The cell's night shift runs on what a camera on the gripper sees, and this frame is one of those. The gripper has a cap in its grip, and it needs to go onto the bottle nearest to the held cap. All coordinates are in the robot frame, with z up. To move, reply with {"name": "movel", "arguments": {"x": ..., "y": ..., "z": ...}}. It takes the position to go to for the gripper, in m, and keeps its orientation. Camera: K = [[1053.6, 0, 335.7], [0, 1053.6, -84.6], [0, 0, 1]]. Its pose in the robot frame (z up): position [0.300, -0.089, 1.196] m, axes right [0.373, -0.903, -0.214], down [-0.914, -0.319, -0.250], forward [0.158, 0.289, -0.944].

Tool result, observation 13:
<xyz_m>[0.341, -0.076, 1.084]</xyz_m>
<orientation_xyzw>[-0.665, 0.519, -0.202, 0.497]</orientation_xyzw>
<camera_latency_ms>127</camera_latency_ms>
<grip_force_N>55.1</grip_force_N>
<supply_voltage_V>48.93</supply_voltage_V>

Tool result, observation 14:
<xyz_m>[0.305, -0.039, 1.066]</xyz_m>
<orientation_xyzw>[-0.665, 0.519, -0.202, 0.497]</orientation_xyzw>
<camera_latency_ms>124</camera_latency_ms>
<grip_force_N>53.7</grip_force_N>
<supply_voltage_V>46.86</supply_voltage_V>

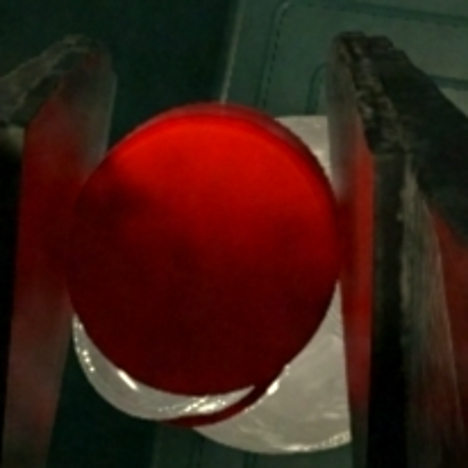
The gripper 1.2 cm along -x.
{"name": "movel", "arguments": {"x": 0.293, "y": -0.039, "z": 1.066}}
